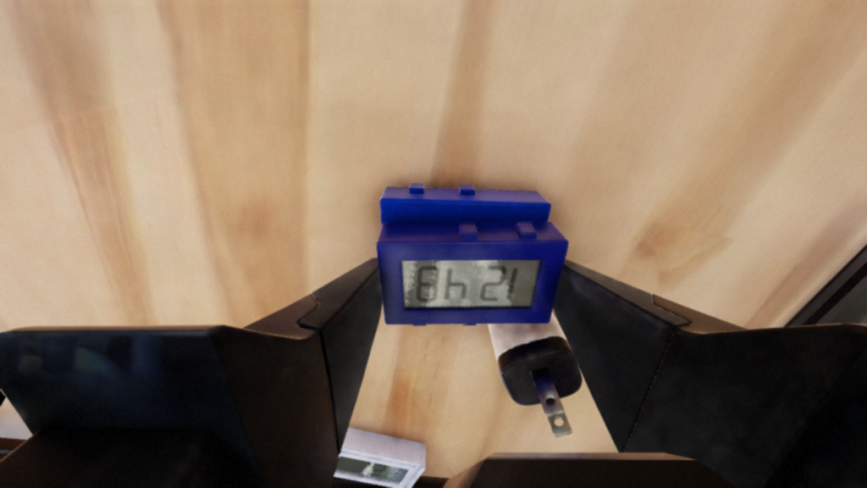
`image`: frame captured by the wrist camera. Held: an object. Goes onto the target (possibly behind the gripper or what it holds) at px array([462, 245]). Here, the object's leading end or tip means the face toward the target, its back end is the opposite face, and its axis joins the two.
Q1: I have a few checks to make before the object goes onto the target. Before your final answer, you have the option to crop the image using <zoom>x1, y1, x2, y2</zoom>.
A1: <zoom>300, 100, 600, 400</zoom>
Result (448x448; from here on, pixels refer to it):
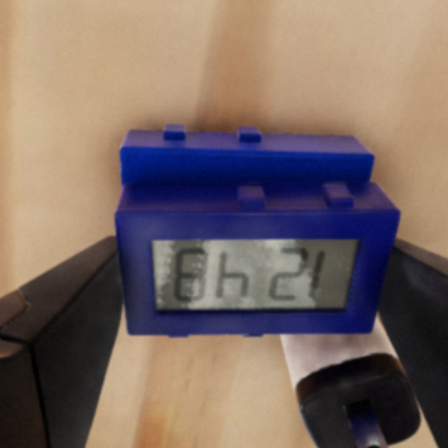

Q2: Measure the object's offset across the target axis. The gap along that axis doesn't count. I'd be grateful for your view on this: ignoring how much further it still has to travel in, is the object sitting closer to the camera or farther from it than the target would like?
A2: farther

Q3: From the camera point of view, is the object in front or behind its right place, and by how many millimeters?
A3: Behind, 6.7 mm

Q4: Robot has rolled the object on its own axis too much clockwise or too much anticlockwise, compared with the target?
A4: anticlockwise

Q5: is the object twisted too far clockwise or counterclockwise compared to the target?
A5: counterclockwise

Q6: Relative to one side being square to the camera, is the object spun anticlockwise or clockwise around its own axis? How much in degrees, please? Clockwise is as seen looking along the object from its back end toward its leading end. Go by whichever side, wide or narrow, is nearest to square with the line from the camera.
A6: 12° clockwise

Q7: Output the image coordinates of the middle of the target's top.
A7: [242, 217]

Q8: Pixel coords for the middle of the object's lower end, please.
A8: [247, 242]

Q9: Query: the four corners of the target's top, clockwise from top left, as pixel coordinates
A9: [117, 146], [378, 154], [349, 277], [124, 272]

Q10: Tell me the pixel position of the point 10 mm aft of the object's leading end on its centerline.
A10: [251, 266]

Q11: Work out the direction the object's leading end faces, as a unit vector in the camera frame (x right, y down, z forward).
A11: [-0.01, -0.48, 0.88]

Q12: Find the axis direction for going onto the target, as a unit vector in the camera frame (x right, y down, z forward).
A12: [-0.01, -0.47, 0.88]

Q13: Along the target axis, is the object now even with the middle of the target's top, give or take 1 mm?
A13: Yes

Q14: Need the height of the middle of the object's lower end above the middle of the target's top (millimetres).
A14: 0.9

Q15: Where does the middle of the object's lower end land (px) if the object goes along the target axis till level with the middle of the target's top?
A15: [246, 240]
